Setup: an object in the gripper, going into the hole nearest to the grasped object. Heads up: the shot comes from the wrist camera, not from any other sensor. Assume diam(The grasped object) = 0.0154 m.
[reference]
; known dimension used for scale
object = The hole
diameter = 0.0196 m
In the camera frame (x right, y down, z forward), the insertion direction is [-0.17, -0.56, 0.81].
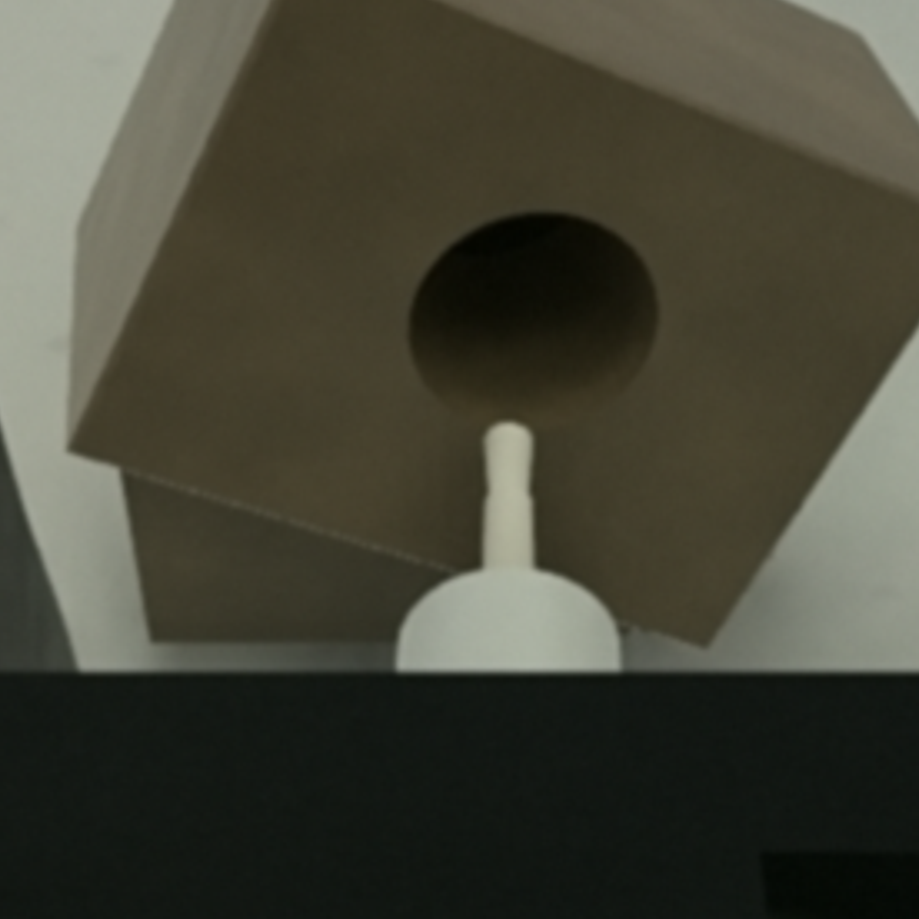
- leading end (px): (508, 433)
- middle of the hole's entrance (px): (534, 325)
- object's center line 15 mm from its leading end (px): (508, 558)
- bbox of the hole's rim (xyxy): [408, 212, 658, 430]
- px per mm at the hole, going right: 12.9
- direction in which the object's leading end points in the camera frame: [-0.03, -0.62, 0.78]
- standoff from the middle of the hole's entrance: 2.2 mm
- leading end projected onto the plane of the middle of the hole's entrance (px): (504, 418)
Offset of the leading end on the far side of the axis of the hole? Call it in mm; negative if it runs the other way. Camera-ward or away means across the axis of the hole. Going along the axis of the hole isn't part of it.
7.7
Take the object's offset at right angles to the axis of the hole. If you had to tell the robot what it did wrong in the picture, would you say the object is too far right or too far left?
I'd say it's too far left.
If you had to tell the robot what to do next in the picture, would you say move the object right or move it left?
I'd say move it right.
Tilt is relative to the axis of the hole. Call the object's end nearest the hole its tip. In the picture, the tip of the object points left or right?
right
